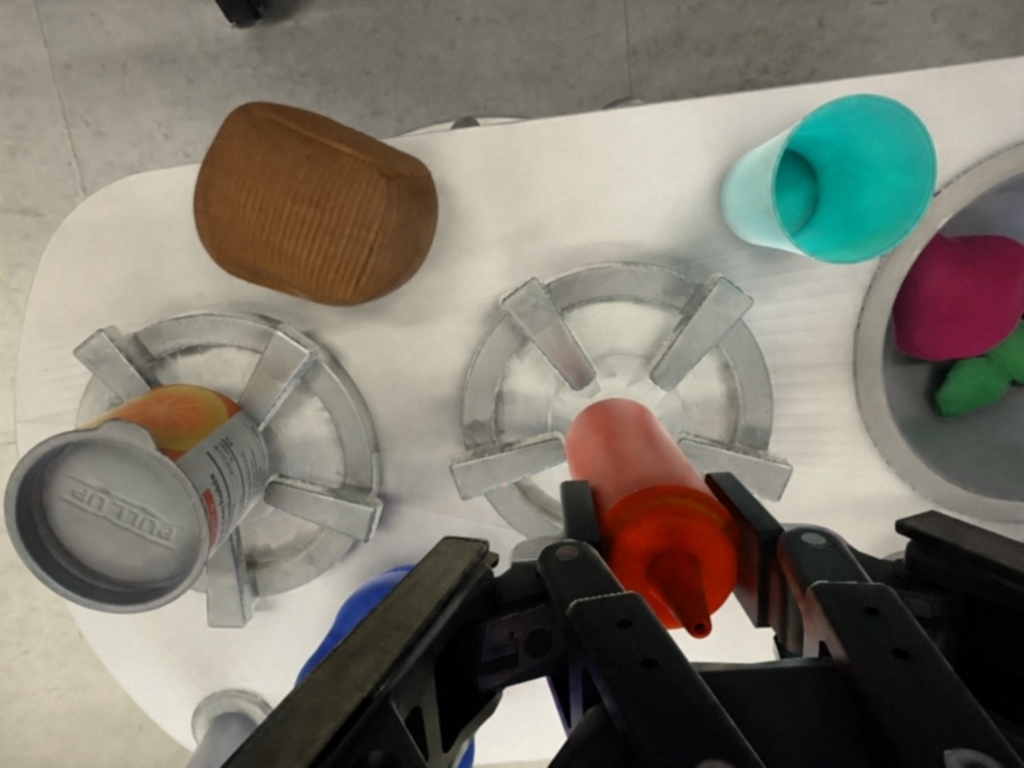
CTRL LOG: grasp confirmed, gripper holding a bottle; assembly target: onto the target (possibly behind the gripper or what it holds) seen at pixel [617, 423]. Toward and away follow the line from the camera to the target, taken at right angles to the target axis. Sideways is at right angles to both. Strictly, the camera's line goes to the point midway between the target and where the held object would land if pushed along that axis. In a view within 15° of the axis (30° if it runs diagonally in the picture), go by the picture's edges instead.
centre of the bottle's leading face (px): (614, 444)
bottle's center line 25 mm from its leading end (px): (624, 468)
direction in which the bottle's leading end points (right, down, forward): [0.02, -0.21, 0.98]
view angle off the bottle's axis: 19°
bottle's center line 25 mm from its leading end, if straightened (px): (624, 470)
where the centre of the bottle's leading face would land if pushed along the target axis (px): (602, 416)
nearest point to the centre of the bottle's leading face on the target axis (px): (631, 452)

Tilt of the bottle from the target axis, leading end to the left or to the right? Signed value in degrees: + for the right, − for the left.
0

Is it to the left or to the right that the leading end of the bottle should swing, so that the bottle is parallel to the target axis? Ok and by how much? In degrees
0°

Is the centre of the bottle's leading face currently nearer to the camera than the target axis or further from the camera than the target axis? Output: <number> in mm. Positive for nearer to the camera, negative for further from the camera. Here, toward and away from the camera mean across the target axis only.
5.3

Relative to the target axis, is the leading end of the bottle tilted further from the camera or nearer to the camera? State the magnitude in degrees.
1° further
